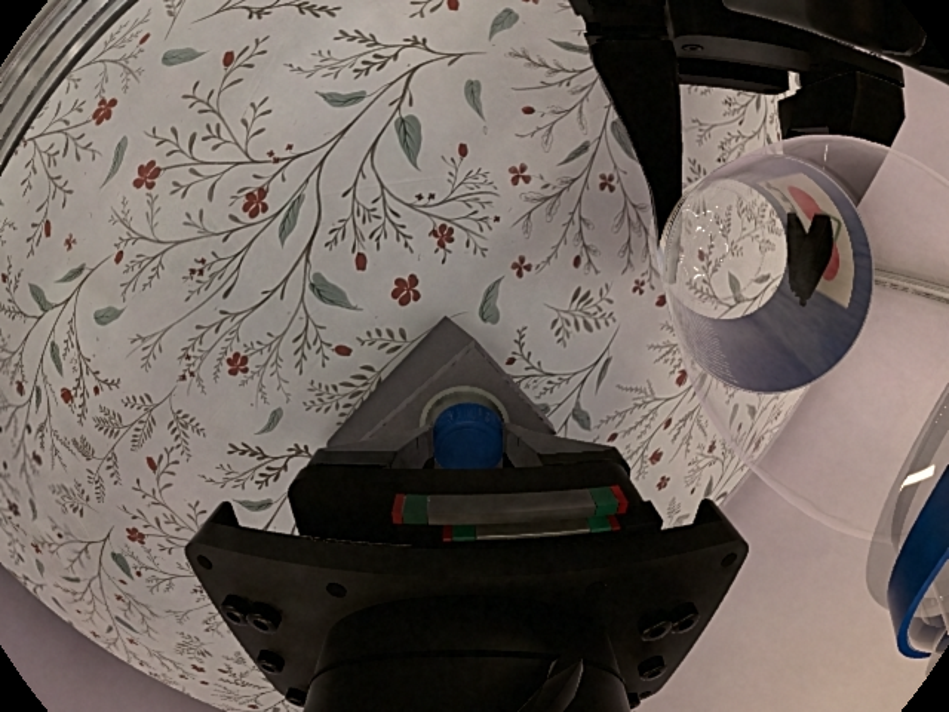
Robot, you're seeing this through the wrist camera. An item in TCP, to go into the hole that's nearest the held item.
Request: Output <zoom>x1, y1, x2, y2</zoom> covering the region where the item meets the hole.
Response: <zoom>400, 340, 570, 510</zoom>
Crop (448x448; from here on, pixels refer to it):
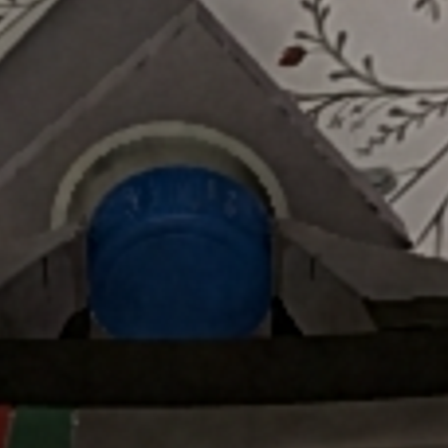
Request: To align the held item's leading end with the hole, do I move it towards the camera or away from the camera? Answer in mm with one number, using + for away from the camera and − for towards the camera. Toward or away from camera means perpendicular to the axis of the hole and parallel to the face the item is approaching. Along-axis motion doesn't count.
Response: -0.1
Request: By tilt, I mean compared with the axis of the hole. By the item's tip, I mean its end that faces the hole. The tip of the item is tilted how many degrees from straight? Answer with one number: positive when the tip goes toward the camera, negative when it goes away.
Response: +9.2°
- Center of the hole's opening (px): [170, 232]
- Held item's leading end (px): [180, 244]
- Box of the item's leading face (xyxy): [85, 165, 274, 315]
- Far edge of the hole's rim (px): [164, 321]
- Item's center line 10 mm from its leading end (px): [179, 283]
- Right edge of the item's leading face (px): [274, 248]
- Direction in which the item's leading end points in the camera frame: [0.00, -0.42, 0.91]
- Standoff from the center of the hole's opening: 3.6 mm
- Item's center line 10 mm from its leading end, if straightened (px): [178, 274]
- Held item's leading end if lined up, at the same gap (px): [169, 242]
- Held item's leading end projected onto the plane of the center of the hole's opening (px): [180, 234]
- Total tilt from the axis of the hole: 9.3°
